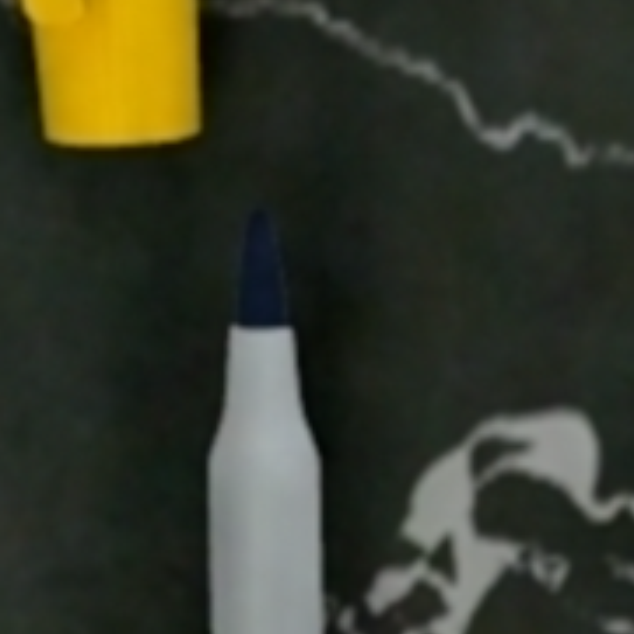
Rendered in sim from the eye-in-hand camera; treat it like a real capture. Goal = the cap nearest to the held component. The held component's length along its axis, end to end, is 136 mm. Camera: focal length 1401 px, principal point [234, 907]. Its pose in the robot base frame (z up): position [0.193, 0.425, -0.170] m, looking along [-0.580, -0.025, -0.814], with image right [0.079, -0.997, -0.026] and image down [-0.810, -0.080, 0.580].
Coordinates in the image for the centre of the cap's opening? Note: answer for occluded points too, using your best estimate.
[122, 133]

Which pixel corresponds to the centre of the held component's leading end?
[258, 207]

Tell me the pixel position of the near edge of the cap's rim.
[120, 142]

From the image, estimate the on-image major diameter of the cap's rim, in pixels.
131 px

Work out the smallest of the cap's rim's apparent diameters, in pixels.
17 px

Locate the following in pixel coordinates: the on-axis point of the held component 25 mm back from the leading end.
[265, 573]

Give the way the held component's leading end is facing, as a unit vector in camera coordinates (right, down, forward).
[-0.03, -0.87, -0.50]

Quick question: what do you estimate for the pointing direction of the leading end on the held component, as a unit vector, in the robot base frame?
[0.99, 0.11, -0.10]

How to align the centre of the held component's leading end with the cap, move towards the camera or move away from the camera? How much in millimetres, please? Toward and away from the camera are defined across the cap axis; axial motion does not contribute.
away, 9.5 mm

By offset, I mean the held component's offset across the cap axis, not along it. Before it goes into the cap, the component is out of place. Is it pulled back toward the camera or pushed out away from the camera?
Pulled back

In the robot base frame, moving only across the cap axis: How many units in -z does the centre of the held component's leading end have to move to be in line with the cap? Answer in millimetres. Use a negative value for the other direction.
8.9

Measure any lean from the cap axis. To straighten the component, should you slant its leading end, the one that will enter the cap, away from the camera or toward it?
toward

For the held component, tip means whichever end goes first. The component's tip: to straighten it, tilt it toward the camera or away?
Toward, by 6°.

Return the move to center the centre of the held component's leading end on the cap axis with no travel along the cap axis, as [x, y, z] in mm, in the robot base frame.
[-1.1, 9.7, -8.9]
